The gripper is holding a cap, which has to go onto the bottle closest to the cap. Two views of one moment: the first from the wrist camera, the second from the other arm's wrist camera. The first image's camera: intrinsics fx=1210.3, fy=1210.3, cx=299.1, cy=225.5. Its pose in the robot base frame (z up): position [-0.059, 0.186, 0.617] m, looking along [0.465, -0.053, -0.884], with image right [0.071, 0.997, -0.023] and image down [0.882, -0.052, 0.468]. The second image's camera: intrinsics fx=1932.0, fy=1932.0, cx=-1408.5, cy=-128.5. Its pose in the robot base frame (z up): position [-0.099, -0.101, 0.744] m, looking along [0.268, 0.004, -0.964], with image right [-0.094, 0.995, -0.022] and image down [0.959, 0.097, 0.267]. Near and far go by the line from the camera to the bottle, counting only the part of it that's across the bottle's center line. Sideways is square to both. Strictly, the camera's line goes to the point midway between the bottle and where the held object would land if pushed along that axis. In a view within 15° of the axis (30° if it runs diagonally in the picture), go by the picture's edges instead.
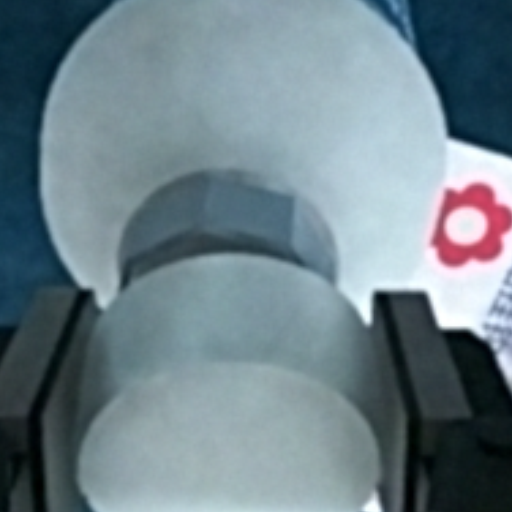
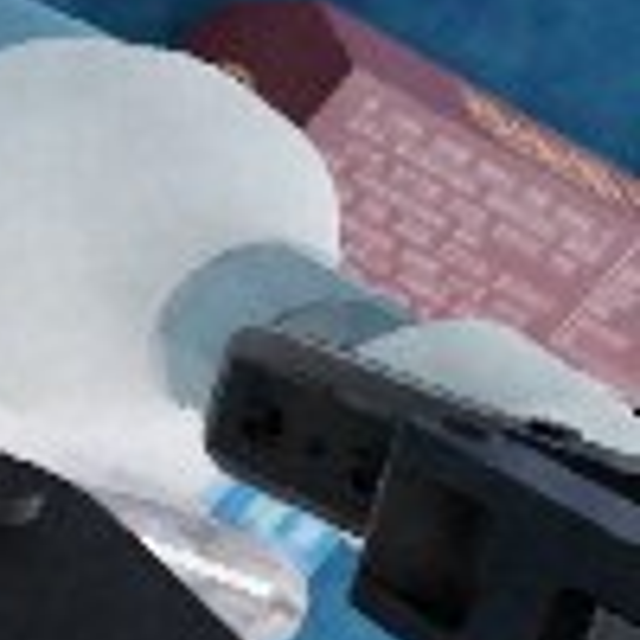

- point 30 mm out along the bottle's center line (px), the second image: (521, 497)
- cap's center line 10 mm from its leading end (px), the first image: (231, 425)
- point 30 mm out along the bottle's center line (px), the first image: (197, 469)
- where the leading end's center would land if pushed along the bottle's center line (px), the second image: (348, 382)
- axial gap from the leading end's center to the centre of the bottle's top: 10 mm
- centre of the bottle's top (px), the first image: (219, 323)
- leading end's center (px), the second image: (409, 420)
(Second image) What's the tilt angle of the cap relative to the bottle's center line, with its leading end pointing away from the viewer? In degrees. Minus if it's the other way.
-6
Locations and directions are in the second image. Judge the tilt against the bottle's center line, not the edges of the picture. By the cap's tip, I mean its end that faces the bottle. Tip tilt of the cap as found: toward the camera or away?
As found, the tip is tilted 6° toward the camera.
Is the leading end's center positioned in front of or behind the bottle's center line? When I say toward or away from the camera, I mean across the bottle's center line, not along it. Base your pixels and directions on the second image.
behind
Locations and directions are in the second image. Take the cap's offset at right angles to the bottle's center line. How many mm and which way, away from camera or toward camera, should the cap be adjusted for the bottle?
2 mm toward the camera.
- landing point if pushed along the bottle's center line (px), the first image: (237, 322)
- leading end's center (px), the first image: (231, 367)
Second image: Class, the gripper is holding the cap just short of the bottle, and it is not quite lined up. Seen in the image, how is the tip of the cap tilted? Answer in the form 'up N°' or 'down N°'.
up 7°
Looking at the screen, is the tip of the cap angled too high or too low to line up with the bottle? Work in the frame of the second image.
Too high
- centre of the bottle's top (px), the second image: (332, 381)
